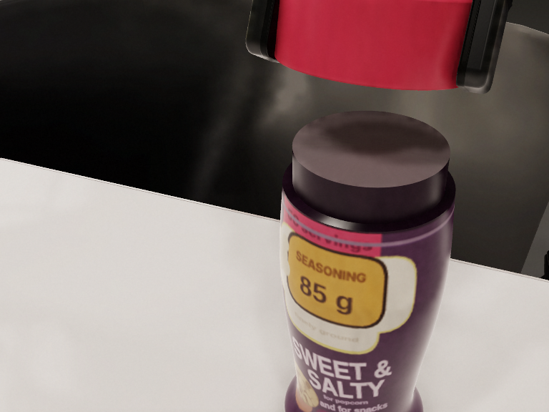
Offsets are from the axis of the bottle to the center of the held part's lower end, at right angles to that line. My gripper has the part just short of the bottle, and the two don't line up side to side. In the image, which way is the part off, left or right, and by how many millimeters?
Left, 1.2 mm

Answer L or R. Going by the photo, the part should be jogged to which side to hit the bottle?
R

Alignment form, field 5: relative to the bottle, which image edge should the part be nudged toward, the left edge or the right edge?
Right edge

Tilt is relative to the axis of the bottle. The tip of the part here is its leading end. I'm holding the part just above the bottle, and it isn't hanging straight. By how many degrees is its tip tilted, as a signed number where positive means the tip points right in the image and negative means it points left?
-5°

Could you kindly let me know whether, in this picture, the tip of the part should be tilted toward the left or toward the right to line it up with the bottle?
The tip should be tilted toward the right.

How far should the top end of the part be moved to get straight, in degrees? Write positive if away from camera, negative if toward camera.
-12°

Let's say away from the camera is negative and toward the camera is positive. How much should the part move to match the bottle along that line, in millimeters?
+2.9 mm
